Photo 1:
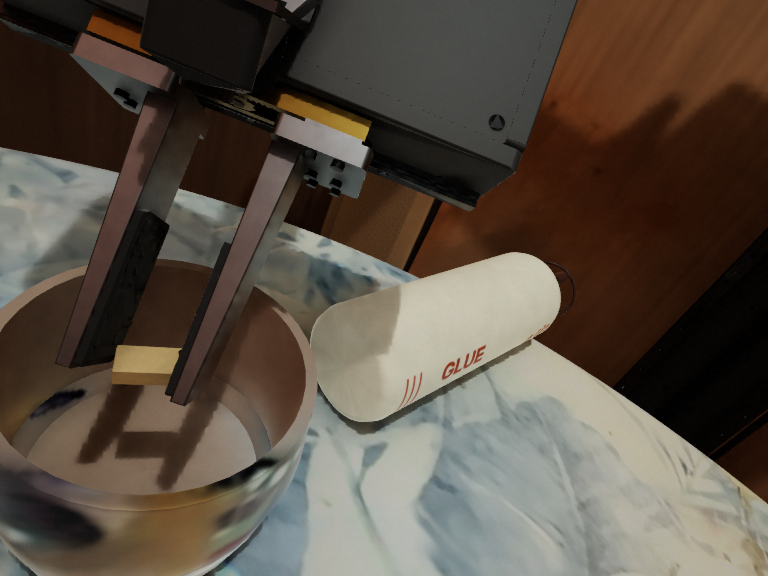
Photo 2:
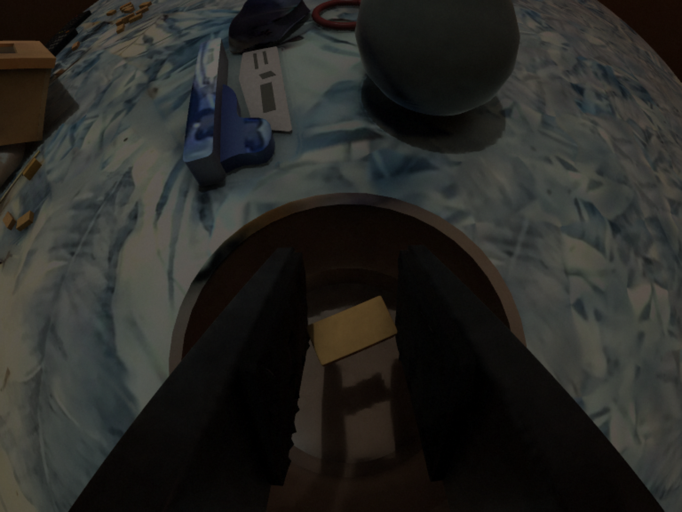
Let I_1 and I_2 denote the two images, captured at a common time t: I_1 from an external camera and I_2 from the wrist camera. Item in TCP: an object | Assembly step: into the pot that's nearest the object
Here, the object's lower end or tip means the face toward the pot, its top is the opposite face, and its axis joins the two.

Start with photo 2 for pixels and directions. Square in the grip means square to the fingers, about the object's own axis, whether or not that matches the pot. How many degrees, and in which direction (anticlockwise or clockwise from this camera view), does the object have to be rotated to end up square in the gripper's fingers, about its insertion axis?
22°, clockwise
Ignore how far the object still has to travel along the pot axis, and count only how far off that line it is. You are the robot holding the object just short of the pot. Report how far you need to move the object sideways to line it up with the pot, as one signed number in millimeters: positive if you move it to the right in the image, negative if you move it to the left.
-1.1 mm
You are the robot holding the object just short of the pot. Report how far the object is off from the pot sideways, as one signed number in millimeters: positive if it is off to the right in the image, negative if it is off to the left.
+1.1 mm
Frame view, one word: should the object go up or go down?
down
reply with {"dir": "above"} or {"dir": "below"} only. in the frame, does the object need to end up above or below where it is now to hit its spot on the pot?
{"dir": "below"}
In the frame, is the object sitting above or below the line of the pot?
Above
